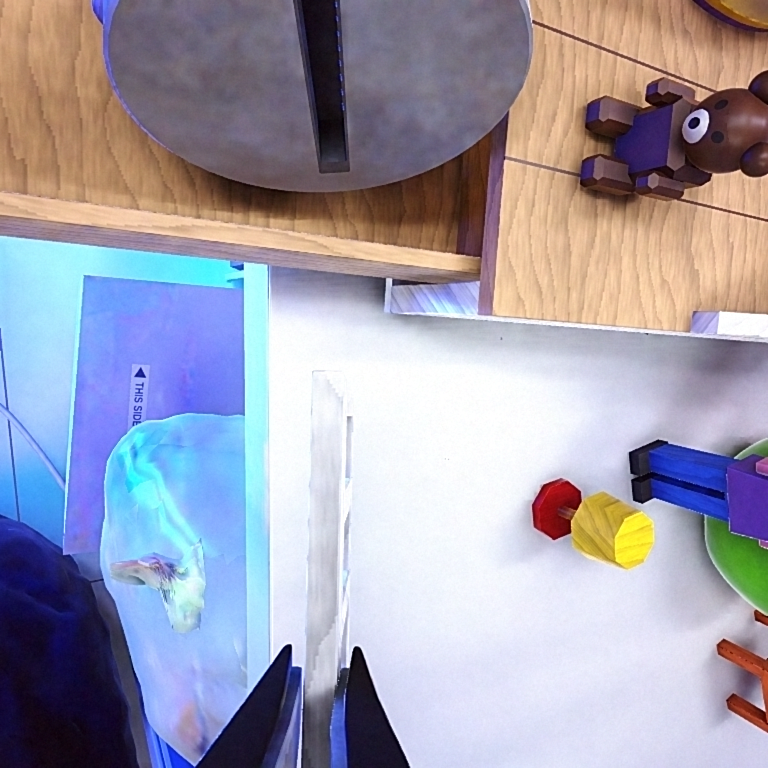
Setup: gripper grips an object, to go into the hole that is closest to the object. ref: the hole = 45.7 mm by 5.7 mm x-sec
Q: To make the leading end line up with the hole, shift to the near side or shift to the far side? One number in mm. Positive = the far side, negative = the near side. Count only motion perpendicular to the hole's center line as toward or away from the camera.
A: -16
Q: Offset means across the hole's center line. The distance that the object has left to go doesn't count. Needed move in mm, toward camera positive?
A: 16 mm
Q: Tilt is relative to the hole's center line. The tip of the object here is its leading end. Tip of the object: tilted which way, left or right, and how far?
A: 5° to the right
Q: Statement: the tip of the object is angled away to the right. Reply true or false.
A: true
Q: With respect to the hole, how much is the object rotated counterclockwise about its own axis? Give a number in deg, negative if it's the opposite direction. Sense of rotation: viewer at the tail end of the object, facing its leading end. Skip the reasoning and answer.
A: 1
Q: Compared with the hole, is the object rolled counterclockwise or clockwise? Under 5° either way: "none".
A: none
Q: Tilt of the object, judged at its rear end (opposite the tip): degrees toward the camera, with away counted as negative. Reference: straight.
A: -6°
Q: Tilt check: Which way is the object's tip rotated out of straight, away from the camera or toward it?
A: The tip is rotated 6° toward the camera.
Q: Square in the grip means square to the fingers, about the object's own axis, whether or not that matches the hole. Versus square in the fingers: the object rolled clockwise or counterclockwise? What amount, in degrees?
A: 1° clockwise
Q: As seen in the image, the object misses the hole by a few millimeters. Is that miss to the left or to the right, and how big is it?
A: To the left, 2 mm
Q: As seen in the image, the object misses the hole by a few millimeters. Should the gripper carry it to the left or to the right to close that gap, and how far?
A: To the right, 2 mm
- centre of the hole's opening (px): [326, 92]
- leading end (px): [337, 382]
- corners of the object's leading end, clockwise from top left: [311, 369], [343, 370], [354, 390], [332, 390]
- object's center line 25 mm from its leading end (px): [333, 514]
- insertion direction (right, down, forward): [-0.08, -0.98, 0.19]
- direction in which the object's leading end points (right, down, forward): [0.02, -1.00, 0.08]
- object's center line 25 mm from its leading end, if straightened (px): [346, 515]
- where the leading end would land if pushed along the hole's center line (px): [320, 145]
